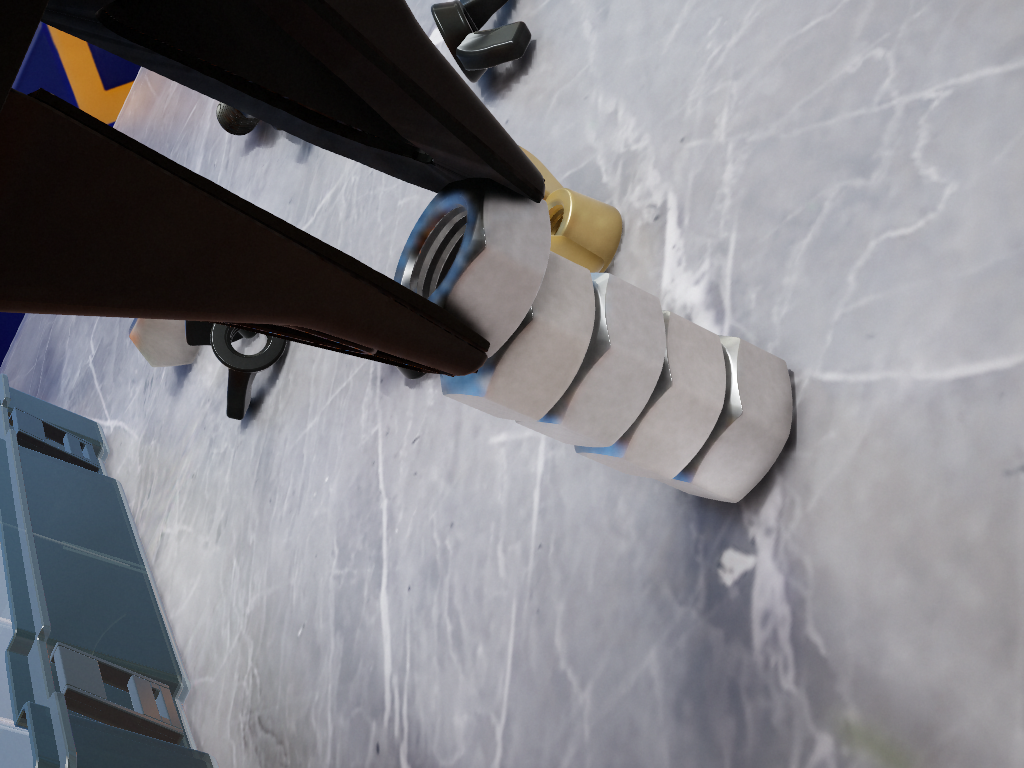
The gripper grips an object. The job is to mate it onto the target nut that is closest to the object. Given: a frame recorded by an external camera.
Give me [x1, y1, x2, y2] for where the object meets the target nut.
[340, 170, 730, 560]
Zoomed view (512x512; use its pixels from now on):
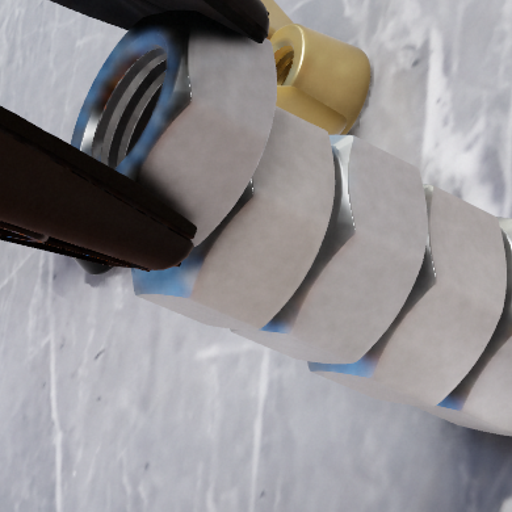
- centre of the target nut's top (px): [184, 191]
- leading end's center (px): [215, 150]
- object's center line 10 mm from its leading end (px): [136, 112]
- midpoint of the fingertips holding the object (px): [194, 140]
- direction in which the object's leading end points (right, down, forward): [0.82, 0.37, 0.44]
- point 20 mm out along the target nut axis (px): [26, 118]
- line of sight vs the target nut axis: 65.4°
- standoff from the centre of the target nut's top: 1.3 mm
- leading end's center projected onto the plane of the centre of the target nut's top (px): [225, 155]
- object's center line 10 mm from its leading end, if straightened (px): [136, 113]

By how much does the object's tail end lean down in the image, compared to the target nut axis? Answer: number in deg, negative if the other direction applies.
-0.5

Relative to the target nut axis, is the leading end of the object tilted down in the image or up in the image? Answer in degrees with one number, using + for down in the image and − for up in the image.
0.5

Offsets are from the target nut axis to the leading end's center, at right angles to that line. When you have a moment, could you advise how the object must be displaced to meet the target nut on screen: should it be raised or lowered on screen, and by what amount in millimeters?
Lowered, 5.4 mm

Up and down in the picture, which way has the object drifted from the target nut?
Up

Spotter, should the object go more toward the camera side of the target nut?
No

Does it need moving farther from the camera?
Yes.
